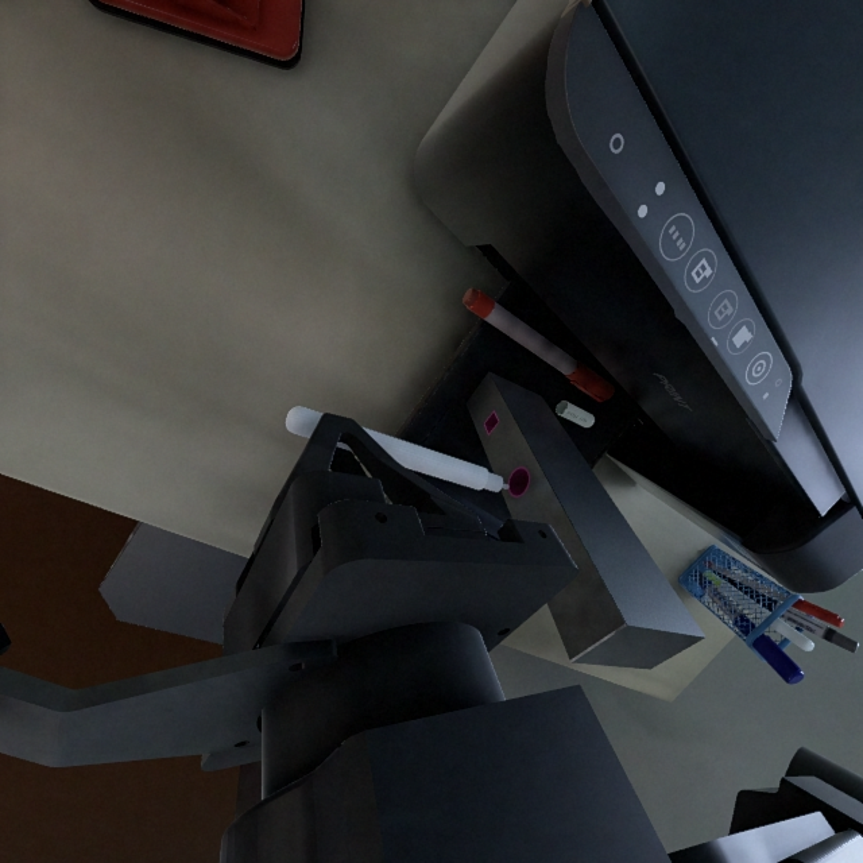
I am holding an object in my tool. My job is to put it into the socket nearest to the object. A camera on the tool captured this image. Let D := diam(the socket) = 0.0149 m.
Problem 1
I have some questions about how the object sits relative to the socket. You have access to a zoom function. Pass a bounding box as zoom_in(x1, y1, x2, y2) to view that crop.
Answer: zoom_in(400, 420, 540, 560)
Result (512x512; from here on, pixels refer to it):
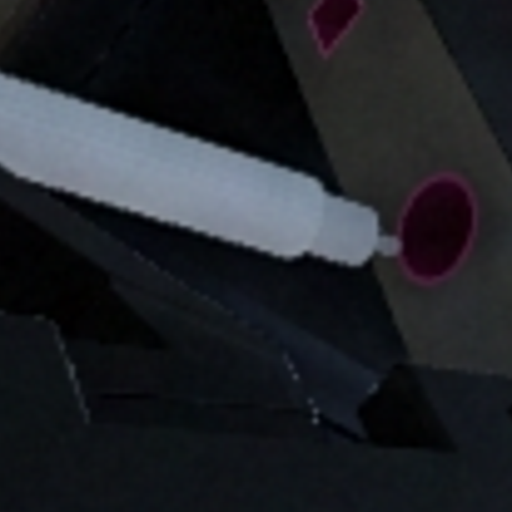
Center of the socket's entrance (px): (435, 228)
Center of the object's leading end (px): (398, 248)
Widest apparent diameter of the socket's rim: 102 px
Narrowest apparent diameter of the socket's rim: 67 px
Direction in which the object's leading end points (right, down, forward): [0.86, 0.31, 0.41]
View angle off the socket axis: 50.7°
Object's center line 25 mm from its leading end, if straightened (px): (259, 204)
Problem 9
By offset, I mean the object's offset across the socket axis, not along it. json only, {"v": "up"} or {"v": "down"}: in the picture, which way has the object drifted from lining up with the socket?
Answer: {"v": "down"}
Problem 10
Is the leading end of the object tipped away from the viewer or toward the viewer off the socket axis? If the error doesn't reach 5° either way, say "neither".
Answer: neither
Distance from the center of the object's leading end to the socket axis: 5 mm
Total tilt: 1.2°
